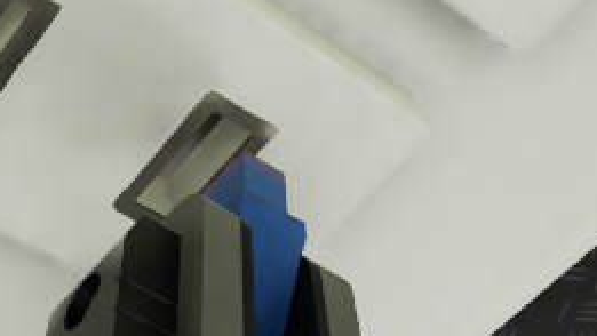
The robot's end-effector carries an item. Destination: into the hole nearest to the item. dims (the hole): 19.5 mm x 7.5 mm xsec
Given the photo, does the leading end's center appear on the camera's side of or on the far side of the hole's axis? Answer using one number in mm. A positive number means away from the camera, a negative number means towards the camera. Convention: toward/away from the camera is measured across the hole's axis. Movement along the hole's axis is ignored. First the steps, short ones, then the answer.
Leading end at (221, 205), hole at (192, 169)
Gap along the axis ≈ 14.5 mm
Pushed straight in, it lands at (208, 141)
Its miss has a component of 24.3 px towards the camera
Scale that way ≈ 5.63 px/mm
Offset = 24.3 / 5.63 = 4.3 mm
So: -4.3

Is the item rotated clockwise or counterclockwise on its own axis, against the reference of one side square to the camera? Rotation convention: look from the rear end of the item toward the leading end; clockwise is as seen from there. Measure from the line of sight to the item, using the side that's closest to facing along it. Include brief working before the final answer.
Across its leading end, its midline runs from (201, 194) to (242, 217)
Square to the camera, that would run from (196, 205) to (247, 206)
So it's rolled about 36° clockwise
So: Clockwise

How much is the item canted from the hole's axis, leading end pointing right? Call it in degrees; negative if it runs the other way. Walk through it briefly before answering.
Leading end at (221, 205)
10 mm back along its center line: (221, 260)
If it were straight, that would be at (232, 257)
The difference has a component of 11.7 px left
At about 8.2 px/mm, that's 11.7 / 8.2 = 1.4 mm
Its rear end leans asin(1.4 / 10) = 8° that way, so its leading end points right
So: 8

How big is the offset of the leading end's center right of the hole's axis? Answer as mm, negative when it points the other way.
2.9
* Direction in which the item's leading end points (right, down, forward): [-0.01, -0.62, 0.78]
